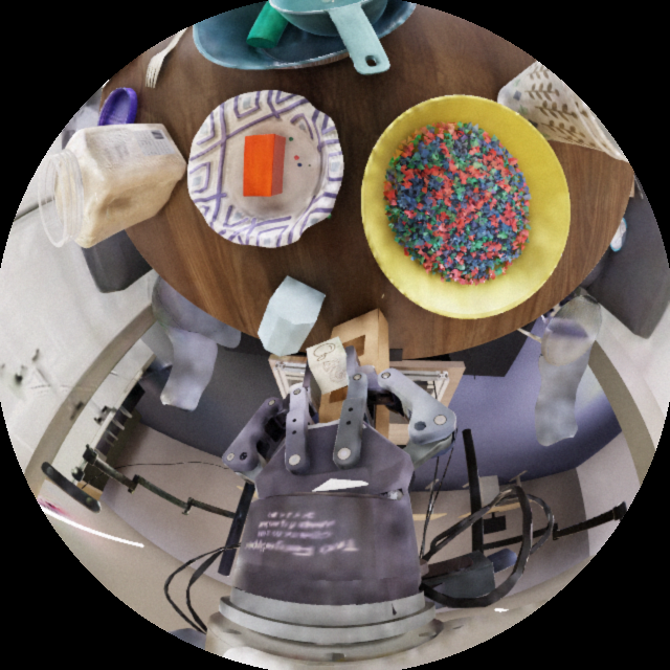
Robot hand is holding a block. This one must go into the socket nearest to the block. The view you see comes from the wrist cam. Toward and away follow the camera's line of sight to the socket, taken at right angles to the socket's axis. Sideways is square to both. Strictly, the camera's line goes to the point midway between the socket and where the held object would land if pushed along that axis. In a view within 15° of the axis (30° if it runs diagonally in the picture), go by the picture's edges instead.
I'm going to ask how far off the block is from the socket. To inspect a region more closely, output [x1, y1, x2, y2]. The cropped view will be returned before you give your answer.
[260, 320, 370, 430]
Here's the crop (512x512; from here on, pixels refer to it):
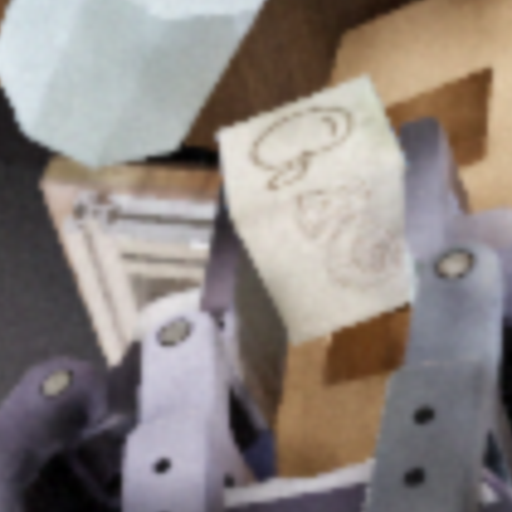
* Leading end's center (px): [357, 269]
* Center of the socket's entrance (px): [400, 305]
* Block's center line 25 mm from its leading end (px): [311, 162]
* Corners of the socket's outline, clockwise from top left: [345, 264], [479, 221], [466, 352], [319, 388]
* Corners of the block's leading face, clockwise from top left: [273, 251], [414, 197], [452, 287], [293, 348]
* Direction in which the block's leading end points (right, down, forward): [0.32, 0.83, 0.46]
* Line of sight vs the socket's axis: 51.2 deg
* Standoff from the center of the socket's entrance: 12 mm
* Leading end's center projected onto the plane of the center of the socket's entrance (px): [390, 305]
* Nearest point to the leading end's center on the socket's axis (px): [367, 268]

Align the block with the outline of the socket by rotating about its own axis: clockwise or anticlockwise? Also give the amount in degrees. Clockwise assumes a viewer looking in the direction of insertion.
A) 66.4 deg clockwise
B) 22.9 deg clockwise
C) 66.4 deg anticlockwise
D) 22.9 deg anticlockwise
B

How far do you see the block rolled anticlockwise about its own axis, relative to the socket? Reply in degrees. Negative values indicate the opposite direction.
22.9

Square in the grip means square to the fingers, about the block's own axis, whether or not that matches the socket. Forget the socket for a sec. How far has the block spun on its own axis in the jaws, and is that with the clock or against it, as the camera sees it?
11.3 degrees against the clock

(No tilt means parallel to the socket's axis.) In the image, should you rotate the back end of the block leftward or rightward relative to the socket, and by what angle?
Leftward, 14.6°

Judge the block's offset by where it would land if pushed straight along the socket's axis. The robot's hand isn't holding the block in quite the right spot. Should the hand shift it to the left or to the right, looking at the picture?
It should shift it to the right.

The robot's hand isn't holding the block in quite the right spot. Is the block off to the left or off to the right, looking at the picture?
It's off to the left.
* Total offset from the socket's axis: 2 mm
